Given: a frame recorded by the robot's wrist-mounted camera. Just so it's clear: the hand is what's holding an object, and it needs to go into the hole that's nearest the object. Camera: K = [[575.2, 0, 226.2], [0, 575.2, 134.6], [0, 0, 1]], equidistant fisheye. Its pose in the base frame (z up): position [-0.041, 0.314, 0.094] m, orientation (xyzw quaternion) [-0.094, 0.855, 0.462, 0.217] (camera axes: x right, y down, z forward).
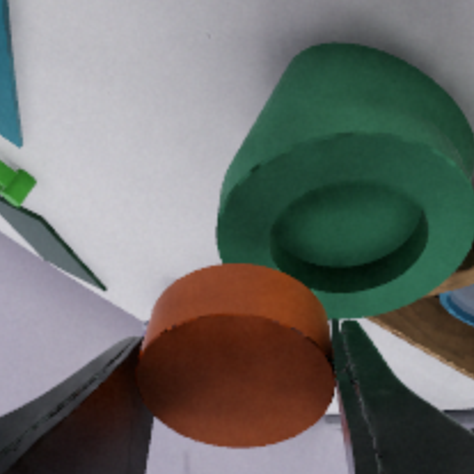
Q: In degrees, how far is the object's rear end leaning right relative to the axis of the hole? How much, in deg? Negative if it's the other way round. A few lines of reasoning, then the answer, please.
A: Leading end at [239, 335]
10 mm back along its center line: [236, 370]
If it were straight, that would be at [236, 378]
The difference has a component of 1.2 px right
At about 5.34 px/mm, that's 1.2 / 5.34 = 0.2 mm
Its rear end leans asin(0.2 / 10) = 1° that way, so its leading end points left
=> 1
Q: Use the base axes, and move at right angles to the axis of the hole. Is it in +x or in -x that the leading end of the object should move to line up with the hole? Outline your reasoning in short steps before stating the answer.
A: Move right ≈ 24.2 mm, along [-0.90, -0.08, -0.43]
Move away from the camera ≈ 2.7 mm, along [-0.22, 0.93, 0.28]
x: 24.2 × -0.9 + 2.7 × -0.22 = -22.4 mm
=> -x
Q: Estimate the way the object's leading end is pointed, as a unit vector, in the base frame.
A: [0.34, 0.57, -0.75]
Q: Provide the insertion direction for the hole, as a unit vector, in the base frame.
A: [0.38, 0.35, -0.85]
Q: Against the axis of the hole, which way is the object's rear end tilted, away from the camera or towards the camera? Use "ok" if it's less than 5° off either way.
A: Towards
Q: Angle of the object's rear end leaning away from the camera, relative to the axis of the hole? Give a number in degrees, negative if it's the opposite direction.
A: -14
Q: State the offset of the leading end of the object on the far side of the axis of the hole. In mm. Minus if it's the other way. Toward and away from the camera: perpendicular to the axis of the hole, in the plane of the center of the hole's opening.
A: -2.7
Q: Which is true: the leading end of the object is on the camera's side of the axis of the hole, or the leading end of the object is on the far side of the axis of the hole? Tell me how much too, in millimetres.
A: 2.7 mm to the camera's side
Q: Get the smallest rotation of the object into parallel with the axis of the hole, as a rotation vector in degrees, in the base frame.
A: [-13, 0, -6]
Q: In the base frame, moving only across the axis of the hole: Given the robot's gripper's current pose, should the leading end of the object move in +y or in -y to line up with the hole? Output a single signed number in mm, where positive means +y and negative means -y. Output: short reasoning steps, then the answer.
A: Move right ≈ 24.2 mm, along [-0.90, -0.08, -0.43]
Move away from the camera ≈ 2.7 mm, along [-0.22, 0.93, 0.28]
y: 24.2 × -0.08 + 2.7 × 0.93 = 0.6 mm
=> 0.6
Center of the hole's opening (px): [349, 242]
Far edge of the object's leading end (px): [245, 395]
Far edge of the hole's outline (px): [346, 293]
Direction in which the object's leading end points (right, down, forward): [0.07, -0.37, 0.93]
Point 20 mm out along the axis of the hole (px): [357, 310]
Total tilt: 14°
